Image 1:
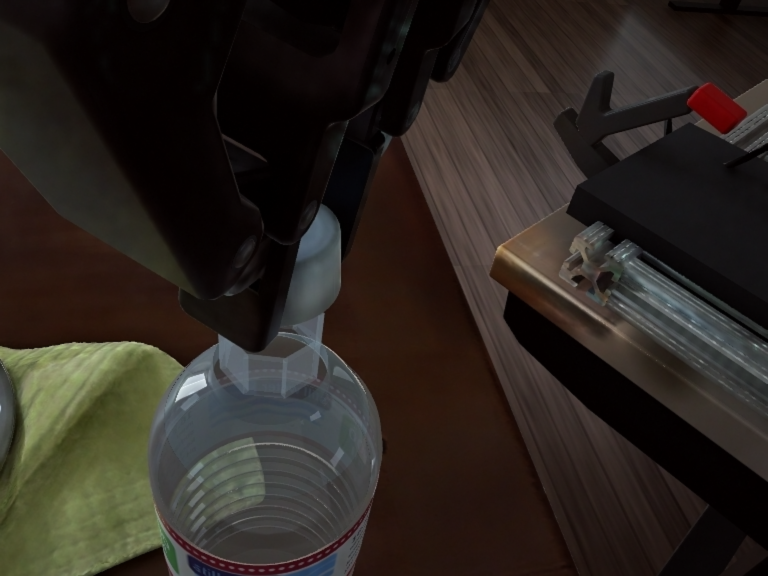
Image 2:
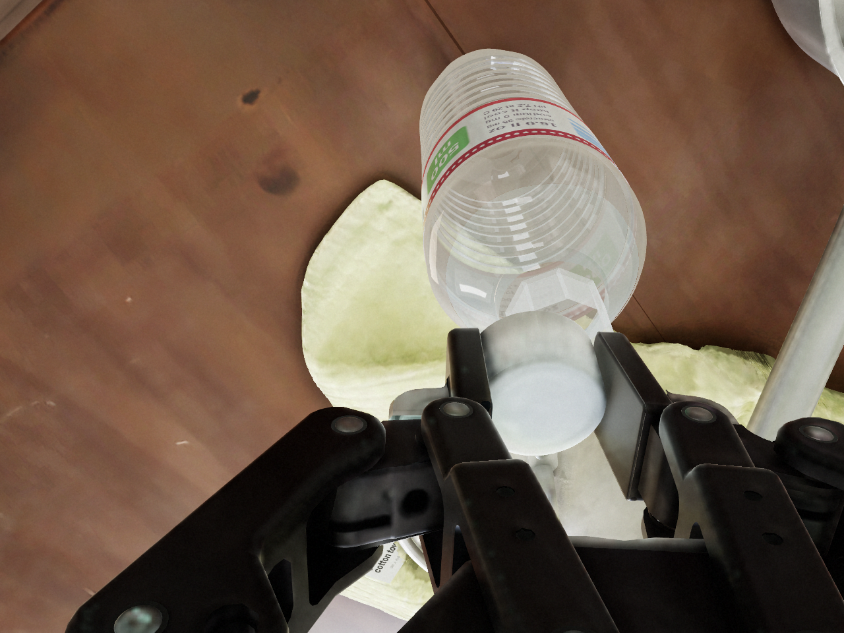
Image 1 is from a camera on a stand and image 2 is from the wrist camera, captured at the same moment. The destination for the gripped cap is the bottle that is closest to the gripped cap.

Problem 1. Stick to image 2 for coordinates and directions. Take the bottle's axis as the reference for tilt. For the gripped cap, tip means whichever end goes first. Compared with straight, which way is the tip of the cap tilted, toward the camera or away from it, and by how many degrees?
Toward the camera, 5°
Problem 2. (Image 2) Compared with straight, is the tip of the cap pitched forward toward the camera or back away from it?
The tip is pitched forward toward the camera.
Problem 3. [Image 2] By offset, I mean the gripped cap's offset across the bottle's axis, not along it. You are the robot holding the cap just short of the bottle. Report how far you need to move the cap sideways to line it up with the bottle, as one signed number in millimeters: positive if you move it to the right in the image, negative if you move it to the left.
+9.2 mm
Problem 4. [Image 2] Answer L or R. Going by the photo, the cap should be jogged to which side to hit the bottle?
R
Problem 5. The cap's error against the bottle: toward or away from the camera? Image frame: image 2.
Away
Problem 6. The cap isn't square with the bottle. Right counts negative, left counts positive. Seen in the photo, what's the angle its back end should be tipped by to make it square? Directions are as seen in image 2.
-2°
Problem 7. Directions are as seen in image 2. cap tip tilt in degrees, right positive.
2
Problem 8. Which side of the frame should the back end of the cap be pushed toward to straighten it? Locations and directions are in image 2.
Right
